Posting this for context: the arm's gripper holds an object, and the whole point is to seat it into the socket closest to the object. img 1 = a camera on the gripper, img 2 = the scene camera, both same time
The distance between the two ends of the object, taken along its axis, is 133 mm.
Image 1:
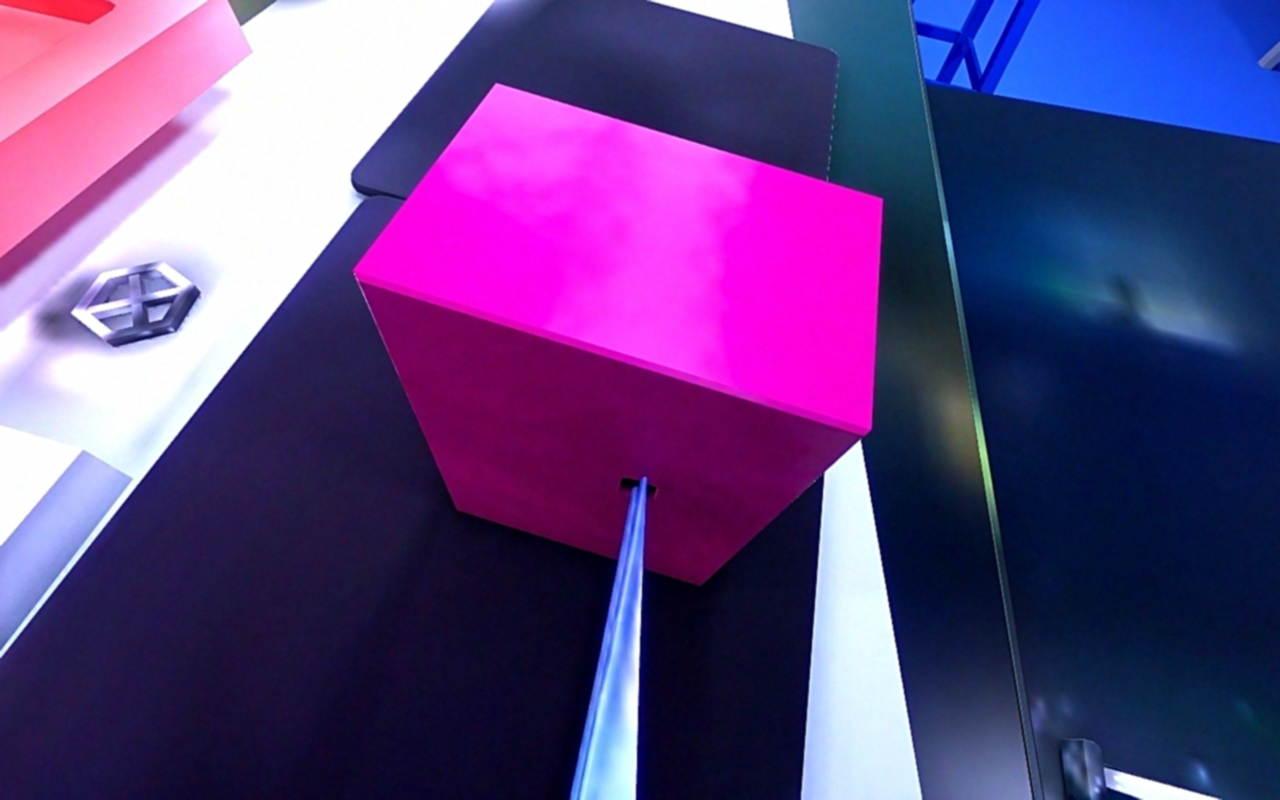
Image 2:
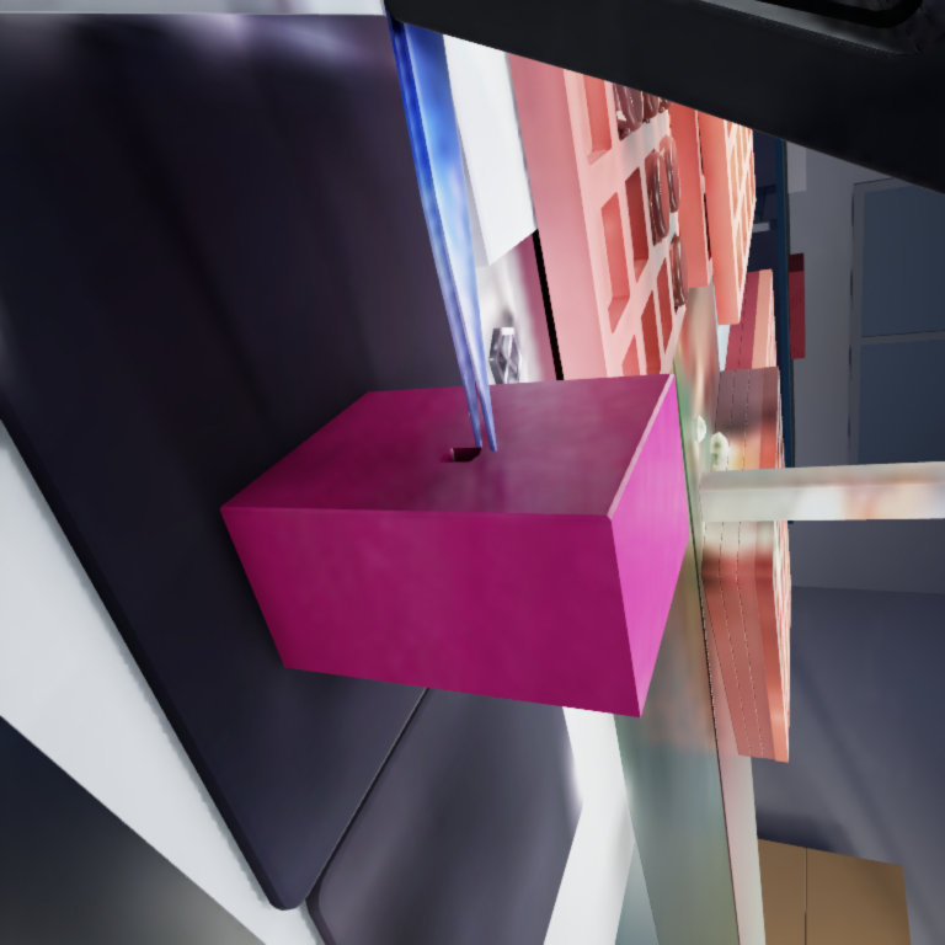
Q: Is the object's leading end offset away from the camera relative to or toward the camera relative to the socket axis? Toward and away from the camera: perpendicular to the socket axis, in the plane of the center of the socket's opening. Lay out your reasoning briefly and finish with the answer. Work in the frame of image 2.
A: Image 2: leading end at (486, 448), socket at (461, 454)
Image 1: leading end at (639, 483), socket at (638, 490)
Let g be the gap along the axis, d the offset away from image 2's camera, and s the offset to the right in image 2
s ≈ 5.0 mm
In image 2 it looks 0.1 mm out along the axis: 0.92 g + 0.4 d - 0.01 s = 0.1
In image 1 it looks 0.0 mm across the axis (right is positive): -0.9 d - 0.44 s = 0.0
Solving: g = 1.2 mm, d = -2.4 mm
So: toward

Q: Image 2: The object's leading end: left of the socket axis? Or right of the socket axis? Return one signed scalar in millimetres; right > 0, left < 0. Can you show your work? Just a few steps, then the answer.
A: Leading end at (486, 448), socket at (461, 454)
Gap along the axis ≈ 1.2 mm
Pushed straight in, it lands at (488, 453)
Its miss has a component of 26.2 px right
Scale that way ≈ 5.25 px/mm
Offset = 26.2 / 5.25 = 5.0 mm
So: 5.0

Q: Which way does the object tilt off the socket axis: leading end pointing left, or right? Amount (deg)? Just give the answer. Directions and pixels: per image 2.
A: left, 3 degrees

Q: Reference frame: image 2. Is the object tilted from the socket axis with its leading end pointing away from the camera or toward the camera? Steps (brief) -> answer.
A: If it were straight, the object would be seen about 66° from end-on
It's seen about 56° from end-on
Its back end leans 66 - 56 = 10° toward the camera, so its leading end points away from the camera
So: away
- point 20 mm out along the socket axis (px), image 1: (601, 616)
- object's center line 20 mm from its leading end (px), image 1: (623, 619)
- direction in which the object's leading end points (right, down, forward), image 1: [0.10, -0.78, 0.62]
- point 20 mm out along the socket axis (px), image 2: (437, 356)
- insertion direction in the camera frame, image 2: [0.21, 0.88, 0.42]
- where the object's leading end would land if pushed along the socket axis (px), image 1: (641, 476)
